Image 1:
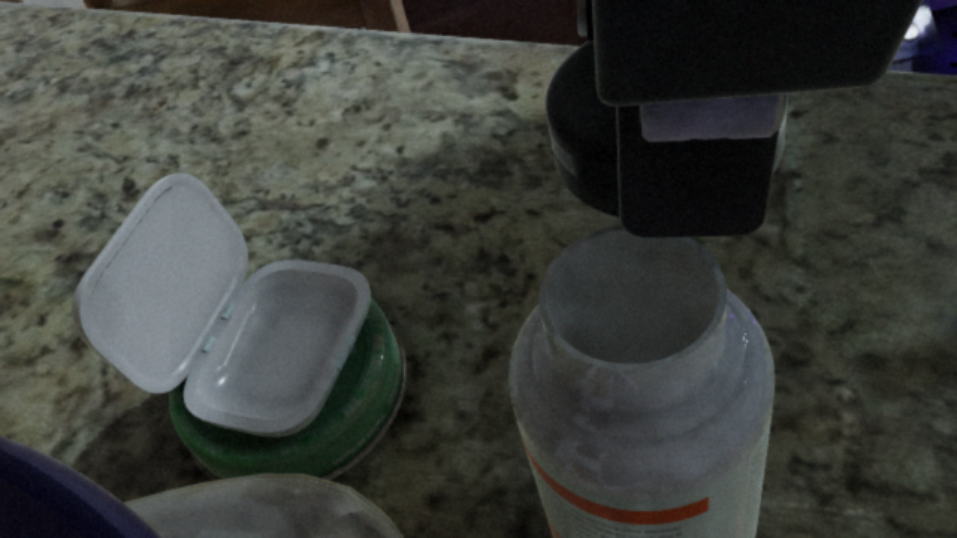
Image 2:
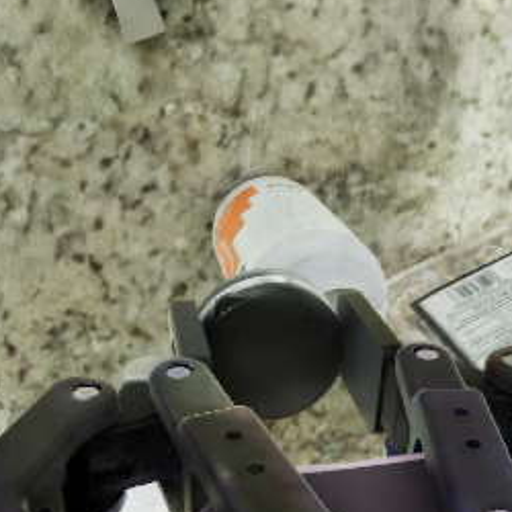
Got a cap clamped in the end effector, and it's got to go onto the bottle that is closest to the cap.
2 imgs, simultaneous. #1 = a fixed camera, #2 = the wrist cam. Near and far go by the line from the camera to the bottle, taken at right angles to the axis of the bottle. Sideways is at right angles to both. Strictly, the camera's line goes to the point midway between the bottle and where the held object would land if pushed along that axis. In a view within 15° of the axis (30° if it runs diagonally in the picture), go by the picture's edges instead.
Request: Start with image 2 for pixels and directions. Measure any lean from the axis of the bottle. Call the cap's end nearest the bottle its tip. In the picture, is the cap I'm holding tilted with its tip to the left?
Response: No

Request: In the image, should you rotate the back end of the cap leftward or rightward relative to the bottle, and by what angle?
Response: Rightward, 2°

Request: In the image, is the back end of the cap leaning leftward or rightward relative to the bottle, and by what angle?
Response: Leftward, 2°

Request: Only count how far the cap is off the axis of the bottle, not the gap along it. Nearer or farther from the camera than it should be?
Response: nearer

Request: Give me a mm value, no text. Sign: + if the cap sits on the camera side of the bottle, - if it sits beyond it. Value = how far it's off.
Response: 19.0

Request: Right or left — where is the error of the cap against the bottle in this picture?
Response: Left

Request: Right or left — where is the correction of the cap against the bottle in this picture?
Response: Right
